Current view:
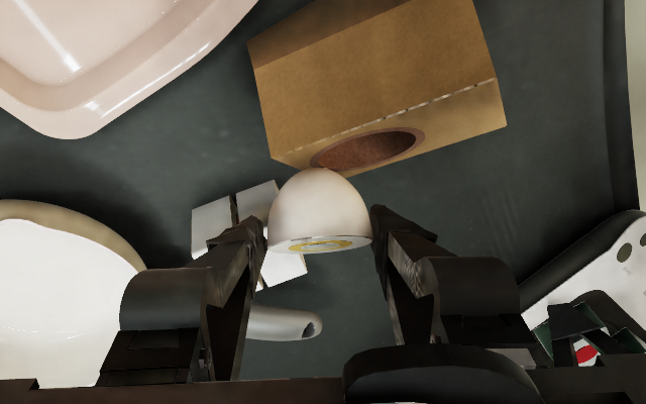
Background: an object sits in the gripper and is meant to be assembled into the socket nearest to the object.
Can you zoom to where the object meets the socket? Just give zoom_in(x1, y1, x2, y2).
zoom_in(190, 64, 530, 404)
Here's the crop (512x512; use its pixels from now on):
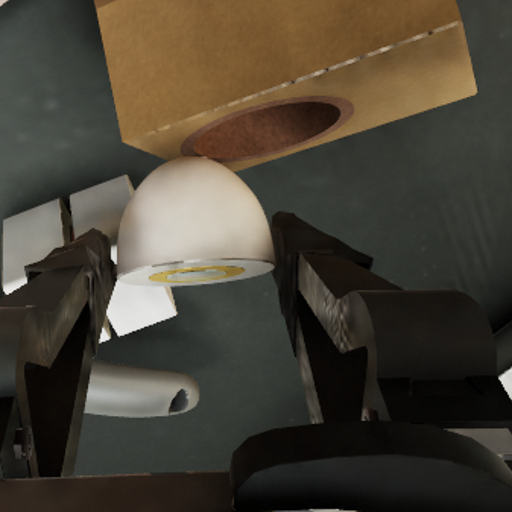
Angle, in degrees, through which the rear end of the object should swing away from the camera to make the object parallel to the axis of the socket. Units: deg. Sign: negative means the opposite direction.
2
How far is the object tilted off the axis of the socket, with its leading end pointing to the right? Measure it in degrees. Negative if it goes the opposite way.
7
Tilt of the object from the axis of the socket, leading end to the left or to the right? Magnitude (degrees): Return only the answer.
7 deg right
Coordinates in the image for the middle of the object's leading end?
(187, 159)
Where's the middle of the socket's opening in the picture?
(266, 132)
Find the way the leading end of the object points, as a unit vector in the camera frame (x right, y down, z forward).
[-0.08, -0.97, 0.23]
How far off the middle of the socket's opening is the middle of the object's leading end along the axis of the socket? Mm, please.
3 mm
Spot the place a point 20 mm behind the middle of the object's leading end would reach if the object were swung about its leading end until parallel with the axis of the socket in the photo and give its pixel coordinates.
(203, 234)
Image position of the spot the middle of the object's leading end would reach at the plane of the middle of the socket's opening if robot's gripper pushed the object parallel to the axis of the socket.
(185, 149)
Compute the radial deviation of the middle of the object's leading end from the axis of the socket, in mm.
21
